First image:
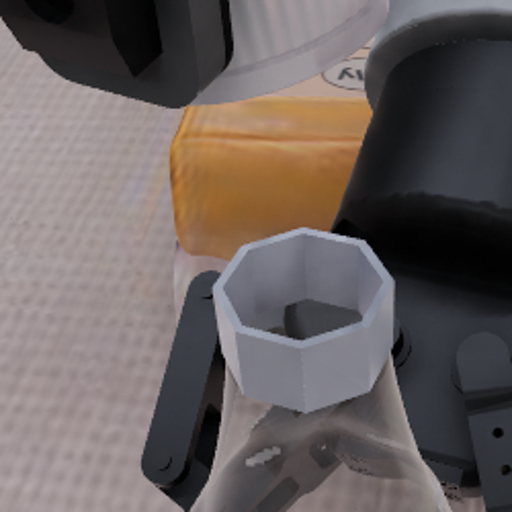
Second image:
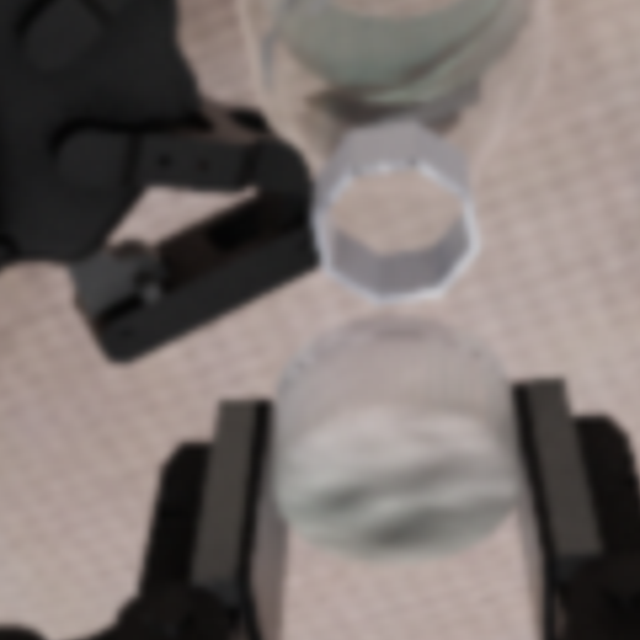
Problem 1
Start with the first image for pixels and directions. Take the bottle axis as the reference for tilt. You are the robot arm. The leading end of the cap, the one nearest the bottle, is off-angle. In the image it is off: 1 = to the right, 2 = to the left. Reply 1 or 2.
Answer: 1
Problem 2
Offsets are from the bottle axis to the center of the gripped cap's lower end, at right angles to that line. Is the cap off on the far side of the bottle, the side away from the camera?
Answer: Yes
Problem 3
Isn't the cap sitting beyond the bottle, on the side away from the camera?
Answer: Yes
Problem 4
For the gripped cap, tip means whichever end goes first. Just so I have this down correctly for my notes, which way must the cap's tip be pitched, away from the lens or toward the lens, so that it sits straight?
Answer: Away
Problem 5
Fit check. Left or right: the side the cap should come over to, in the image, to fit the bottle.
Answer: Right
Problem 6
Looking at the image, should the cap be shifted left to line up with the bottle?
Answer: No
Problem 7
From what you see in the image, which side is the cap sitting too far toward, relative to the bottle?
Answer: The left
